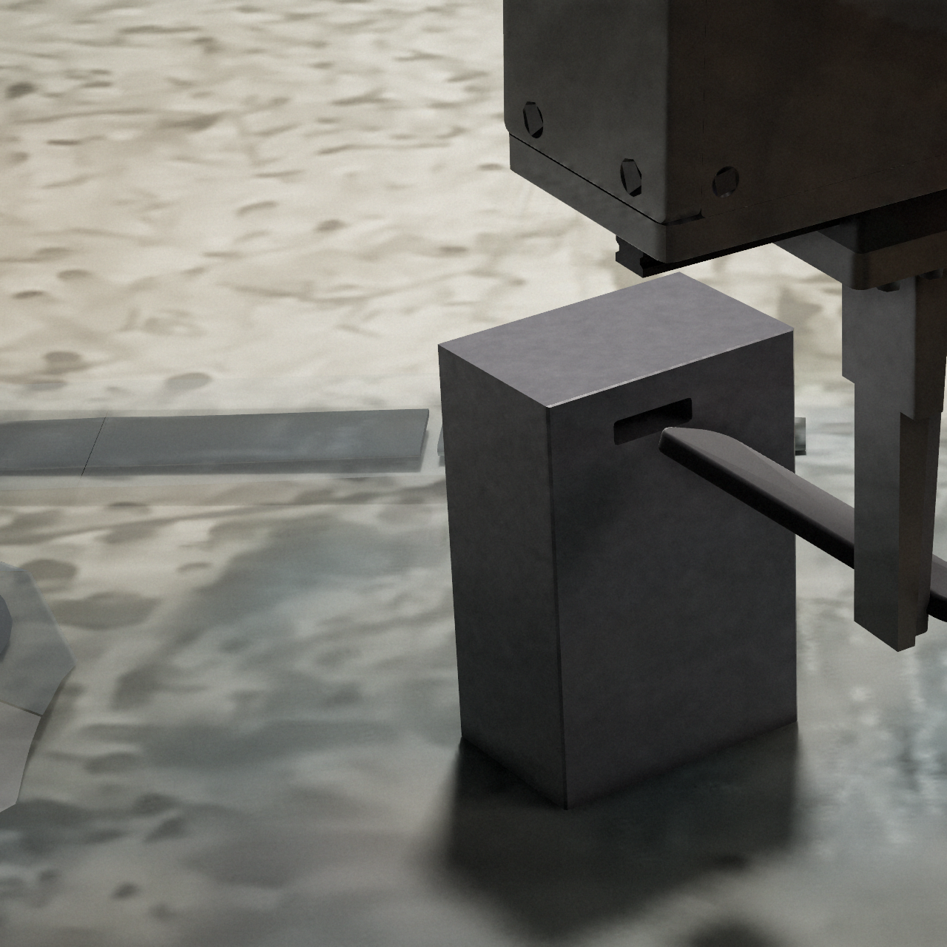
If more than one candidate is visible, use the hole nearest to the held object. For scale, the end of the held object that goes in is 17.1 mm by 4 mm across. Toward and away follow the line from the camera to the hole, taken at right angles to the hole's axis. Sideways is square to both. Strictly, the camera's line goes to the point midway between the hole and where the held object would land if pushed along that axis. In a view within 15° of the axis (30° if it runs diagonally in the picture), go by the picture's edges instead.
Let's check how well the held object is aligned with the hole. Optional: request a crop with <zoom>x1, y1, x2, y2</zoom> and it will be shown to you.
<zoom>500, 260, 890, 650</zoom>
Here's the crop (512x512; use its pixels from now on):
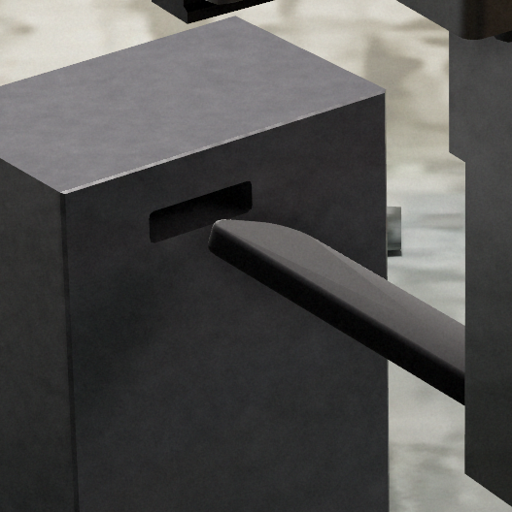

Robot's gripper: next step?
Twist the held object 20 degrees counterclockwise, as seen from its back end. Then push it straight in.

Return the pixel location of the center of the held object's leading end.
(241,232)

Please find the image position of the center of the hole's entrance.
(201,211)

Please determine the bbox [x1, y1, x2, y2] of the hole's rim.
[148, 179, 252, 244]

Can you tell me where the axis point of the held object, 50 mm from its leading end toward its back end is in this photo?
(456,360)

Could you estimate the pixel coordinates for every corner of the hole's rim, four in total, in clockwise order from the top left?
(148,212), (251,179), (252,211), (149,244)

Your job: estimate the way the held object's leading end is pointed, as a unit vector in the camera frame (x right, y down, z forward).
[-0.52, -0.35, 0.78]

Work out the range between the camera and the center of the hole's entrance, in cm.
60.0 cm

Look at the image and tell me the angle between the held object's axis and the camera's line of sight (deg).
41 degrees

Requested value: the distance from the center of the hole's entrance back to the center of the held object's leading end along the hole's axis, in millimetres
10 mm

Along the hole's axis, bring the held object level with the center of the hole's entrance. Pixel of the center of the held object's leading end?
(200,209)

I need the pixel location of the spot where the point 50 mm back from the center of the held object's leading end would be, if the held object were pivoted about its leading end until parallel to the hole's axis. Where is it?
(464,356)
